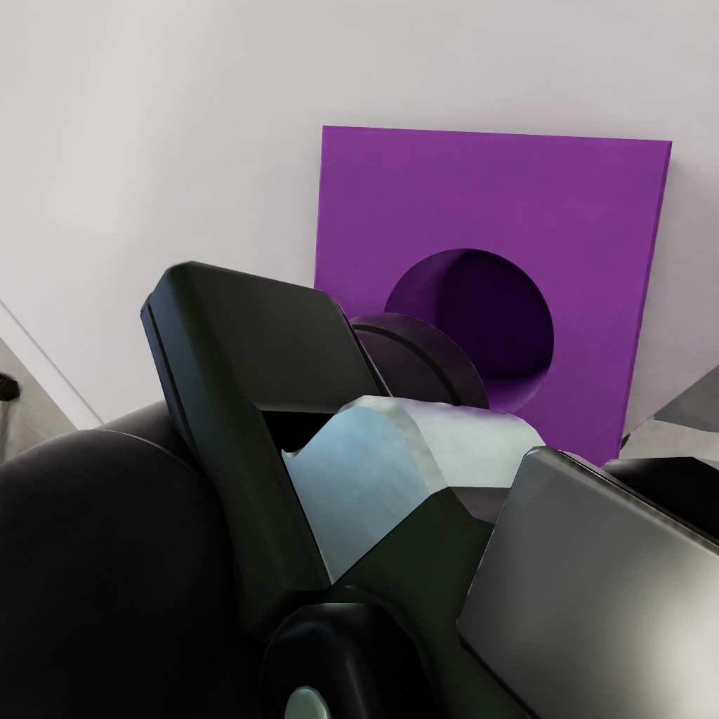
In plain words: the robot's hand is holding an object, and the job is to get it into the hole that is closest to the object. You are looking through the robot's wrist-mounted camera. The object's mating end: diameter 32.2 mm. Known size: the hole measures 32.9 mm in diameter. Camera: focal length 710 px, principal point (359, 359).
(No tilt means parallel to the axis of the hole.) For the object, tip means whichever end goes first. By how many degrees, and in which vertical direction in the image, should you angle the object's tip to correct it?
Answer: 2° down
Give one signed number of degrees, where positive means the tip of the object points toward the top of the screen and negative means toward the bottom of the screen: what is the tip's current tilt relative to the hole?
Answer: 2
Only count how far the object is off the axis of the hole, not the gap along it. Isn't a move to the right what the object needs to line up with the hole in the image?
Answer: Yes
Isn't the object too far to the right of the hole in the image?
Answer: No
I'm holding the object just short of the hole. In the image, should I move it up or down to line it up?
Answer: up
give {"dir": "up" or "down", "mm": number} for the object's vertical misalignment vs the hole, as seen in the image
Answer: {"dir": "down", "mm": 7.4}
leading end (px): (396, 410)
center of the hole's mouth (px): (463, 338)
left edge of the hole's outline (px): (380, 332)
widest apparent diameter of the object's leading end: 200 px
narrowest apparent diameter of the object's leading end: 173 px
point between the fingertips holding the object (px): (185, 393)
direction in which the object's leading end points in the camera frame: [0.44, -0.23, 0.87]
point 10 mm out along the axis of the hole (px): (448, 348)
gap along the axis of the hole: 25.2 mm
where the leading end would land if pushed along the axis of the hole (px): (441, 375)
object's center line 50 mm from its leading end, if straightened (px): (215, 550)
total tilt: 4°
